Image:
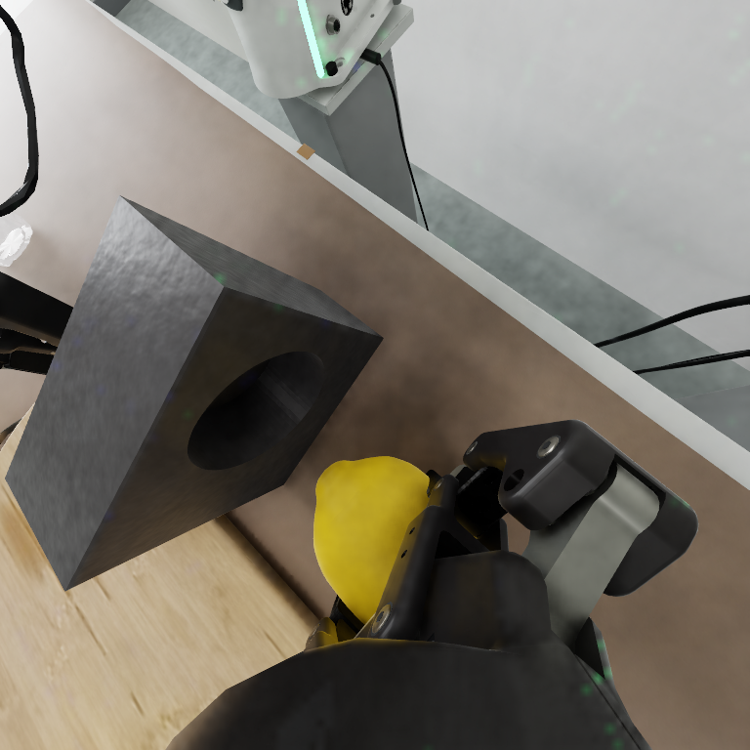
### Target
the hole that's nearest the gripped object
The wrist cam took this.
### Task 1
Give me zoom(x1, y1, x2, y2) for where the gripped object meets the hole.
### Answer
zoom(120, 150, 530, 560)
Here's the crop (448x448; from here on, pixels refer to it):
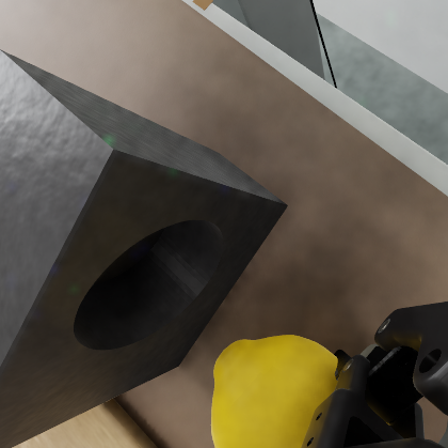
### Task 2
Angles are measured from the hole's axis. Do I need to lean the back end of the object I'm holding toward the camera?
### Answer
Yes.
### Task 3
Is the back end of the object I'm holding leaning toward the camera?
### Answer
No.
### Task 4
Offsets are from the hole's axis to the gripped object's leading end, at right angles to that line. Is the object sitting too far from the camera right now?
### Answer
Yes
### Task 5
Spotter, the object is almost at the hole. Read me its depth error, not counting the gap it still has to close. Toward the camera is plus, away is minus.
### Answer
-24.3 mm
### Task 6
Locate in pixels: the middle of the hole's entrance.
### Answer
(160, 287)
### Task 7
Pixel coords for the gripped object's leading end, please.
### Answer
(223, 349)
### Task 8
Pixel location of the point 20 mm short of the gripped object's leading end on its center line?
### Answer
(256, 383)
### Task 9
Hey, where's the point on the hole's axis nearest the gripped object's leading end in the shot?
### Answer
(212, 339)
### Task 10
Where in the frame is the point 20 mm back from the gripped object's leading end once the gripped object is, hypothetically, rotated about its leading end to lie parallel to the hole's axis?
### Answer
(256, 382)
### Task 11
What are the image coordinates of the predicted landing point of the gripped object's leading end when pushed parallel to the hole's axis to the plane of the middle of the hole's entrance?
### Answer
(178, 304)
